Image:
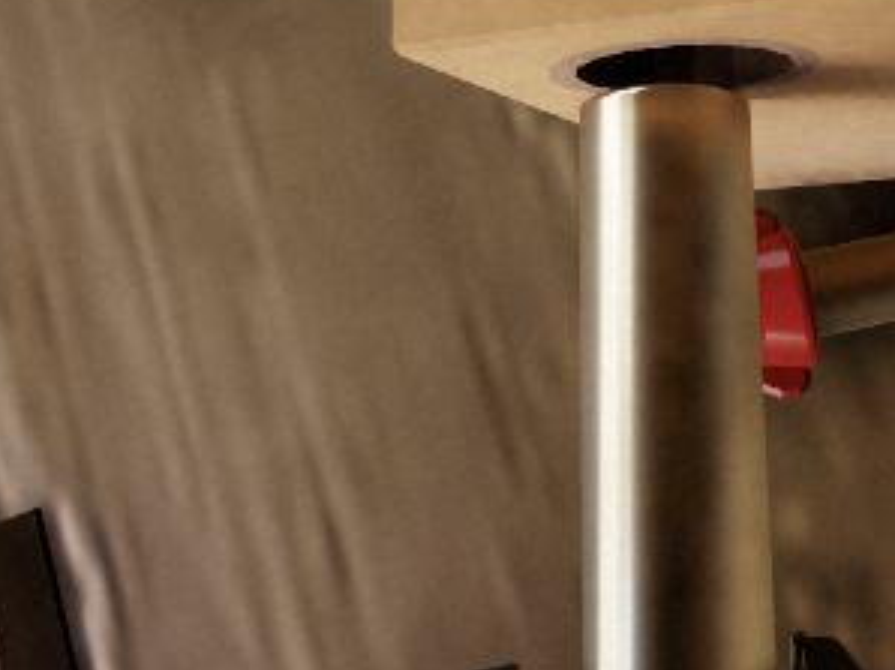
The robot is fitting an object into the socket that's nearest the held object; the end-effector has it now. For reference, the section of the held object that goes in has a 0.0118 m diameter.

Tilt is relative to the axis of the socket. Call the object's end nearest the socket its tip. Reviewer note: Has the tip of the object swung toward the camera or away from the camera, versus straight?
The tip has swung 4° away from the camera.

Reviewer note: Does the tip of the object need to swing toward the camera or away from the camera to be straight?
The tip needs to swing 4° toward the camera.

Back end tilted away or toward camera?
toward

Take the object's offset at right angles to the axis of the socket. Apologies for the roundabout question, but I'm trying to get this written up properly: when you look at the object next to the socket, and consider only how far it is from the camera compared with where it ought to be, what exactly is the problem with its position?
It's too far from the camera

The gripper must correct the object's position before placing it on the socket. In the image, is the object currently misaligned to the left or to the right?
To the left

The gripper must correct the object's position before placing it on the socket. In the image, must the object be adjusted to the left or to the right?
To the right
